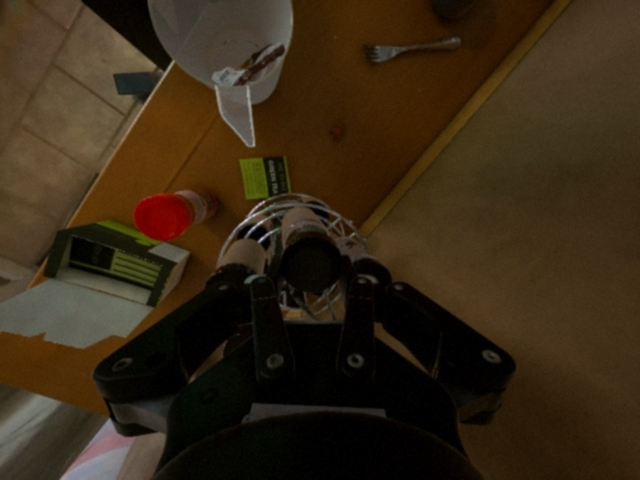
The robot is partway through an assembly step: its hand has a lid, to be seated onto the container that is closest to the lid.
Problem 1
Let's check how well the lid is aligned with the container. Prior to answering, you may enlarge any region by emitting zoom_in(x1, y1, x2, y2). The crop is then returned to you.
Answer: zoom_in(240, 190, 360, 310)
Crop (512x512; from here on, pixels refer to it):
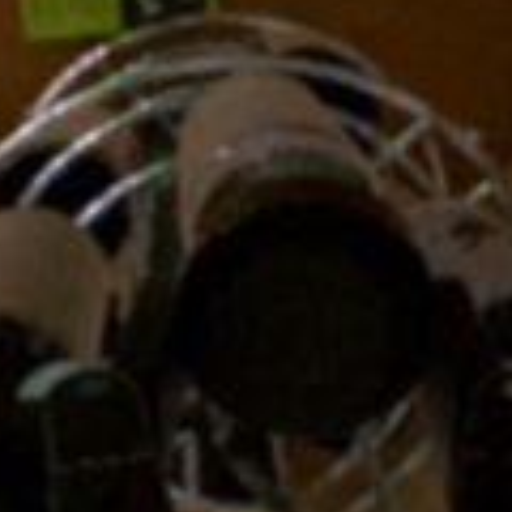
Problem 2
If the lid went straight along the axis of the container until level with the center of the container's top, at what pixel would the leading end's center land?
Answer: (285, 235)
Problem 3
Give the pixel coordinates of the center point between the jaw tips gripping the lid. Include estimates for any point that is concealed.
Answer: (305, 320)
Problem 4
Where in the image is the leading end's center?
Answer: (306, 293)
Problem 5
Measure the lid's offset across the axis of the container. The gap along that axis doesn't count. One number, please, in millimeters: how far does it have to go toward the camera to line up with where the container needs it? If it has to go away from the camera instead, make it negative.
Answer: +1.9 mm
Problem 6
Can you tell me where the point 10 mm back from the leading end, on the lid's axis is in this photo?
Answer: (306, 321)
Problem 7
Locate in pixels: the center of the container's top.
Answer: (286, 225)
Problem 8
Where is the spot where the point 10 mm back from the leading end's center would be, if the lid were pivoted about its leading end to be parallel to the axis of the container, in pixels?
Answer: (313, 315)
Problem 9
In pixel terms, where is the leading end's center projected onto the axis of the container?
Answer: (307, 282)
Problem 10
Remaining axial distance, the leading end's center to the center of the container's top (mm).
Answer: Hard to tell at this size: probably 19 to 40 mm. A closer look would help.
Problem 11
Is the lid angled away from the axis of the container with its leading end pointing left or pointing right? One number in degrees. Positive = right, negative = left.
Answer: 8
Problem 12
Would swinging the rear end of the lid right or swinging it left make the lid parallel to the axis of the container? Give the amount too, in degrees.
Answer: 8° right
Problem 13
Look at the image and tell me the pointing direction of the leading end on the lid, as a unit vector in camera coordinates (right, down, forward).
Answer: [-0.04, -0.38, 0.92]
